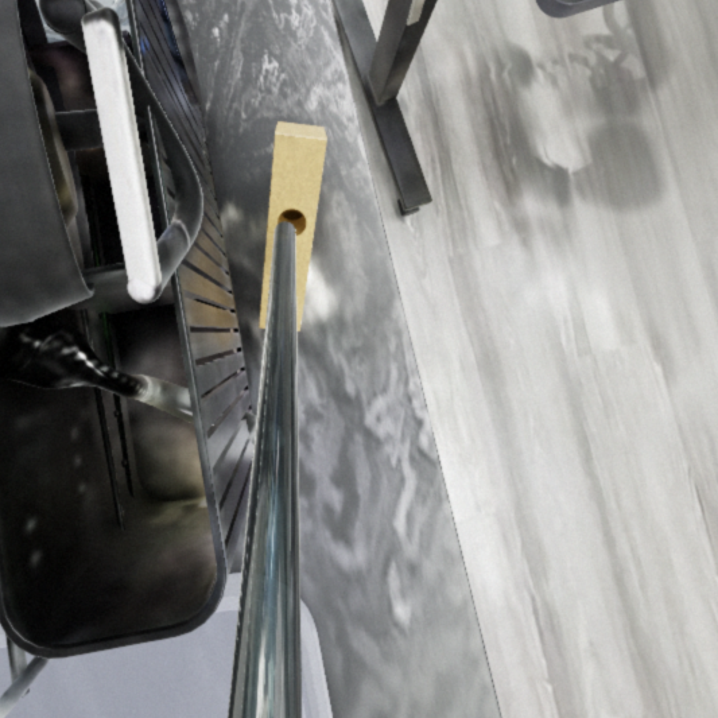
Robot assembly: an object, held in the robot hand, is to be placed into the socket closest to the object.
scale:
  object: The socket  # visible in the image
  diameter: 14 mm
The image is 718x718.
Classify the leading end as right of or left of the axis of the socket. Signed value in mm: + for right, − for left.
-3
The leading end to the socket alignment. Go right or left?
right
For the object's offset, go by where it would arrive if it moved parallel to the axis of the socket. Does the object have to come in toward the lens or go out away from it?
in
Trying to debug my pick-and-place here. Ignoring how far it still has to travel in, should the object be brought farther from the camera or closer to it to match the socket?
Closer
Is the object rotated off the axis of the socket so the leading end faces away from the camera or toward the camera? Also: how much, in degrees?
toward, 1 degree
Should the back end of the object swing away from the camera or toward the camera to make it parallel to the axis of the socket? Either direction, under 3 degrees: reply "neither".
neither
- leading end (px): (285, 231)
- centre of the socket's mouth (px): (291, 223)
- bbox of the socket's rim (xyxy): [277, 209, 306, 236]
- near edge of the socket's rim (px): (292, 209)
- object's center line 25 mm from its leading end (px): (284, 253)
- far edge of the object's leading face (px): (284, 241)
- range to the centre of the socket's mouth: 21.5 cm
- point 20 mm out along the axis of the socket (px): (291, 238)
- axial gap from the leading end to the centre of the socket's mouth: 3 mm
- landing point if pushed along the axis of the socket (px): (285, 229)
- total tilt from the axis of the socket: 1 degree
